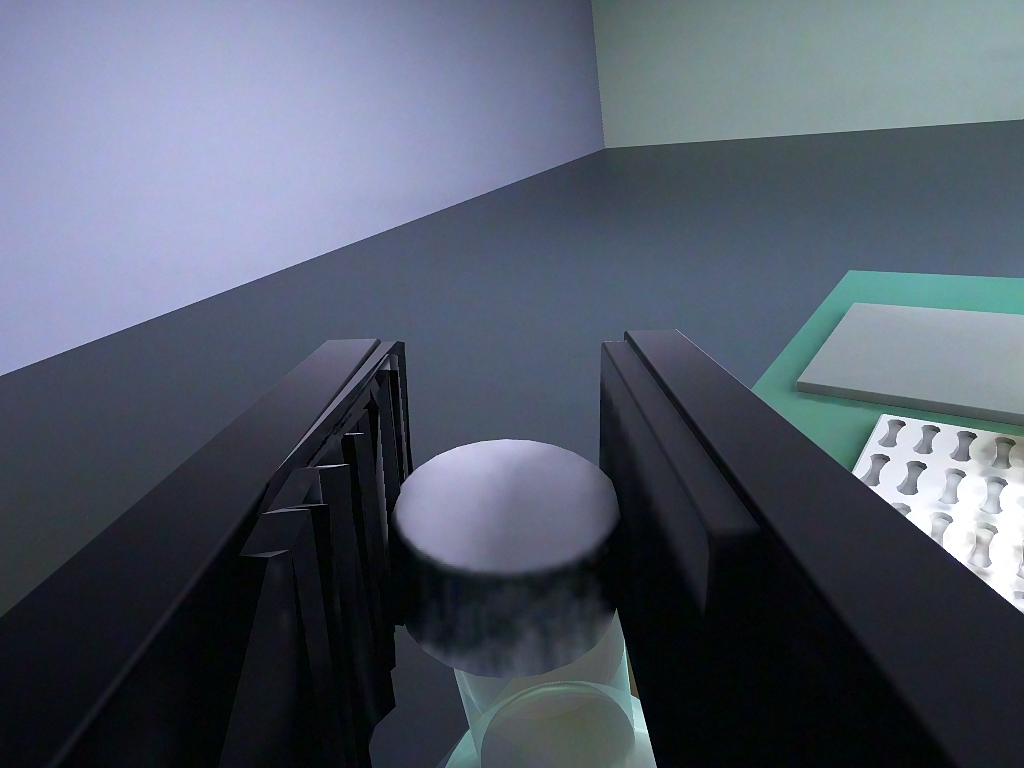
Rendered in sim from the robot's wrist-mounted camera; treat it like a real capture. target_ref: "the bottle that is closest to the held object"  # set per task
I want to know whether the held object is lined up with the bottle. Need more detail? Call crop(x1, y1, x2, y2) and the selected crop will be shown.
crop(350, 368, 750, 768)
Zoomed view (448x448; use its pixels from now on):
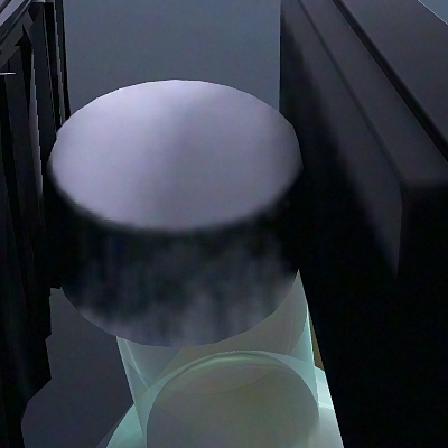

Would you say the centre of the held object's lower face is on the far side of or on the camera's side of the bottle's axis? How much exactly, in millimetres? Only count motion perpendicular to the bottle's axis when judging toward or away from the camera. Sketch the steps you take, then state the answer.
Bottom at (177, 253), bottle at (209, 307)
Gap along the axis ≈ 11.4 mm
Pushed straight on, it lands at (193, 330)
Its miss has a component of 19.5 px towards the camera
Scale that way ≈ 7.09 px/mm
Offset = 19.5 / 7.09 = 2.8 mm
=> 2.8 mm to the camera's side

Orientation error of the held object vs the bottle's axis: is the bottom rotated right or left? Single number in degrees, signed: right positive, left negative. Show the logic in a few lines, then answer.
Bottom at (177, 253)
10 mm back along its center line: (175, 175)
If it were straight, that would be at (161, 176)
The difference has a component of 14.2 px right
At about 10.24 px/mm, that's 14.2 / 10.24 = 1.4 mm
Its upper end leans asin(1.4 / 10) = 8° that way, so its bottom points left
=> -8

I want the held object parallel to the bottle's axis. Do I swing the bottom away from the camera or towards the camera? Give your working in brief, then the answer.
Bottom at (177, 253)
10 mm back along its center line: (175, 175)
If it were straight, that would be at (161, 176)
The difference has a component of 1.8 px towards the camera
At about 6.3 px/mm, that's 1.8 / 6.3 = 0.3 mm
Its upper end leans asin(0.3 / 10) = 2° that way, so its bottom points away from the camera
=> towards
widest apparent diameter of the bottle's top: 194 px
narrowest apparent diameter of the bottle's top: 153 px
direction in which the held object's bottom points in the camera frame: [0.01, 0.90, 0.44]
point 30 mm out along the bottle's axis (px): (166, 82)
